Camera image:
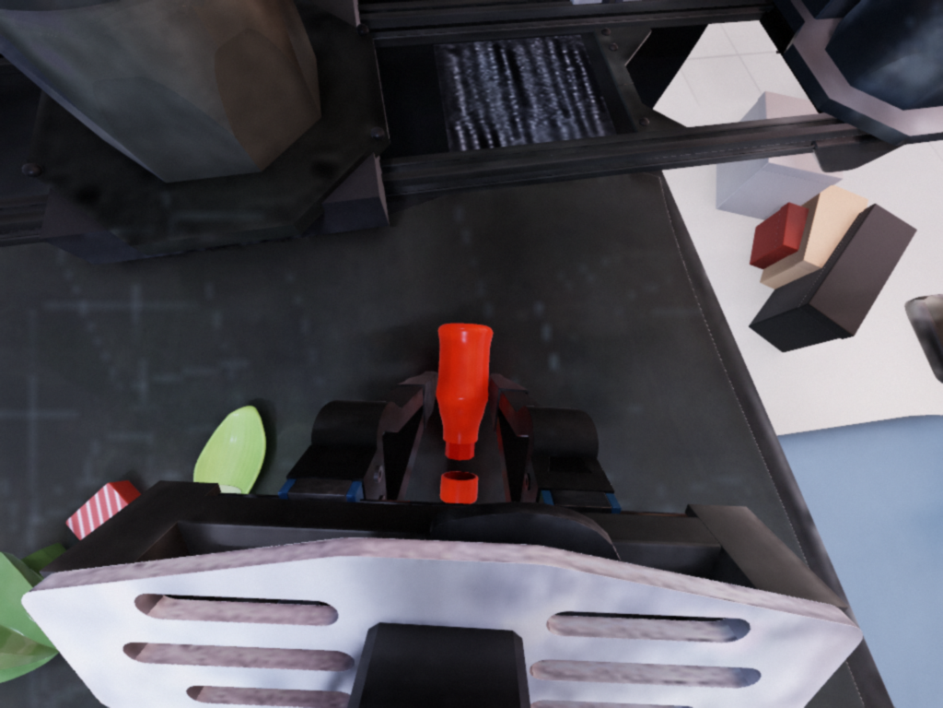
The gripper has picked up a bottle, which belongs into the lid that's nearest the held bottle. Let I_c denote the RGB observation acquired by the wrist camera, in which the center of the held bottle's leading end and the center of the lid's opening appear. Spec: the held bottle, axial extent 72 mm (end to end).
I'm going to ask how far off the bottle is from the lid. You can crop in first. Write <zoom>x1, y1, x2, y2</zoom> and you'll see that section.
<zoom>370, 340, 540, 510</zoom>
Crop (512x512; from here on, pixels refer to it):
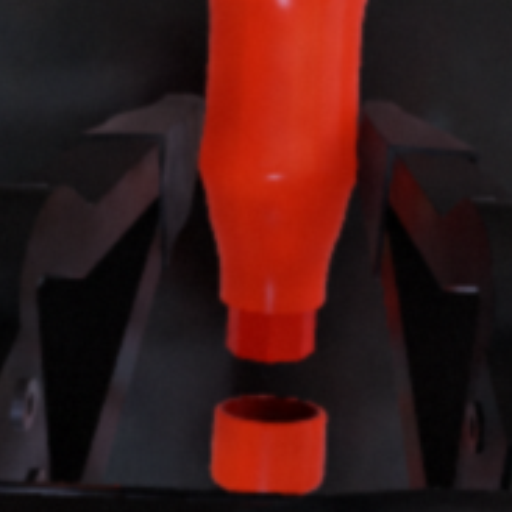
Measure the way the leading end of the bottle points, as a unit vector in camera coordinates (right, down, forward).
[-0.05, 1.00, -0.02]
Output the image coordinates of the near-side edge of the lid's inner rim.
x=270, y=422
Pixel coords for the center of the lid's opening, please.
x=270, y=409
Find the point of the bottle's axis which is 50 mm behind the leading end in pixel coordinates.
x=283, y=74
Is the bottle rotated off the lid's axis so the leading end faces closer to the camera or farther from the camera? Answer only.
farther
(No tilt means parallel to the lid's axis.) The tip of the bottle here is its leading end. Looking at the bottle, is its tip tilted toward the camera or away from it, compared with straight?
away
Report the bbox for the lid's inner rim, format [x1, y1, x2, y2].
[223, 397, 317, 422]
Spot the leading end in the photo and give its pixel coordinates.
x=270, y=348
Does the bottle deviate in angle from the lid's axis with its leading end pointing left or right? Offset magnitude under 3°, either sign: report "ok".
ok
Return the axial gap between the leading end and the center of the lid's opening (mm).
11 mm
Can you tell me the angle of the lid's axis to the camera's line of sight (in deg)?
76°
